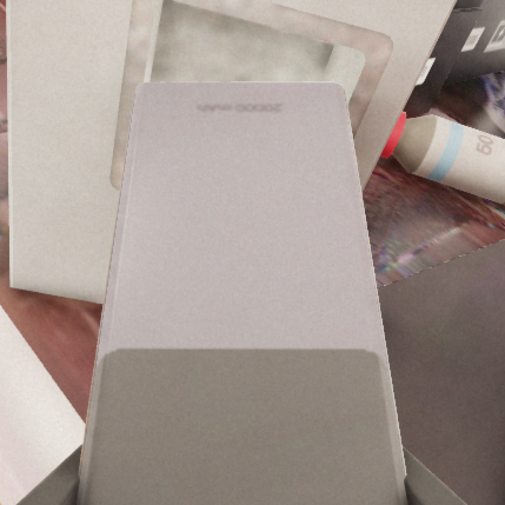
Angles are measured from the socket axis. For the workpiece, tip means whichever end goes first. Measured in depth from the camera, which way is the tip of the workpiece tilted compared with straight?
Toward the camera
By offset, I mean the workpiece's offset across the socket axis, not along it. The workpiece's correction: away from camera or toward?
Toward the camera.
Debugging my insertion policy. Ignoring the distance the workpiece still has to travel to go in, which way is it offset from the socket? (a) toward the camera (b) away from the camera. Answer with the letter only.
b
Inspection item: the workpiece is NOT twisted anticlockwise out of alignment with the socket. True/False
False
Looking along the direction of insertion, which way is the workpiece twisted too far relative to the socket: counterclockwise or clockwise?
counterclockwise
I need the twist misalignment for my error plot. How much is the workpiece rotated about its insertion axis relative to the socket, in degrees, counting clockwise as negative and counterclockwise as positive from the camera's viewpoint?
14°
